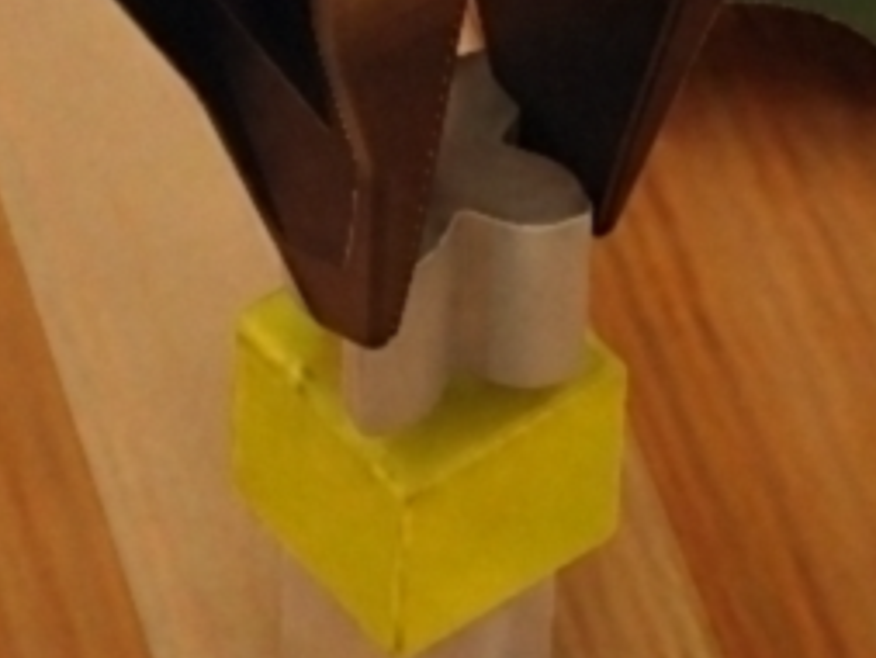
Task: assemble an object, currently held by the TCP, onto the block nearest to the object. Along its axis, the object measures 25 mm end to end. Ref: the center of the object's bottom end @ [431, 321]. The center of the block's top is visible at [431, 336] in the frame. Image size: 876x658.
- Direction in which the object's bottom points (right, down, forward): [-0.01, 0.64, 0.77]
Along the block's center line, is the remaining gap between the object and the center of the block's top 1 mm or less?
No
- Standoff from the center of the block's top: 3.1 mm
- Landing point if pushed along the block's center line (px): [430, 340]
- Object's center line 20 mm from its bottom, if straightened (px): [435, 192]
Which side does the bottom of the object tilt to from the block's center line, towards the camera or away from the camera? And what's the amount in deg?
0°
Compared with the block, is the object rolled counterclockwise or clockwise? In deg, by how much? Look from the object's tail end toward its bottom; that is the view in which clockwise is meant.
Clockwise, 16°
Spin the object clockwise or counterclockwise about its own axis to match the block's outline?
Counterclockwise
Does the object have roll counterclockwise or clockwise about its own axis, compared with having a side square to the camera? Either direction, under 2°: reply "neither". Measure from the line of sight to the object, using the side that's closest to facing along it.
Counterclockwise
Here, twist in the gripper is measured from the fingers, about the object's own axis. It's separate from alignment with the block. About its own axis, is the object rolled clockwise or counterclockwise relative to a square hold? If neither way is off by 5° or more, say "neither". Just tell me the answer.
Clockwise
